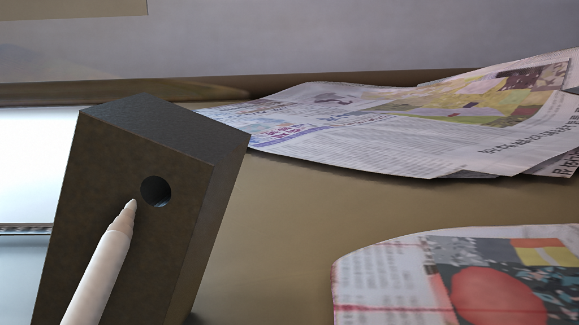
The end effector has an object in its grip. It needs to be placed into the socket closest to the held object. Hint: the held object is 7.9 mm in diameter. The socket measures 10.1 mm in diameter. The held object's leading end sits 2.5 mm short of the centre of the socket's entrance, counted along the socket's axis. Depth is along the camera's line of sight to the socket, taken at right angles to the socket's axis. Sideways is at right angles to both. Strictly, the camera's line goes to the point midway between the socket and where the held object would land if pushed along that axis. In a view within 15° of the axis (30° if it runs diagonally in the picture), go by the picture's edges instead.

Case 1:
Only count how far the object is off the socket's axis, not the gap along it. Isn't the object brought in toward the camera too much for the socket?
No

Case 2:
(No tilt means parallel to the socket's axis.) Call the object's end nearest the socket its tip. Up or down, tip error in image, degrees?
Up 21°
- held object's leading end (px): [134, 200]
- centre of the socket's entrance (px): [155, 191]
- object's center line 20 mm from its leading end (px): [113, 247]
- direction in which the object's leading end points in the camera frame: [0.04, -0.59, 0.80]
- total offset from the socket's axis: 7 mm
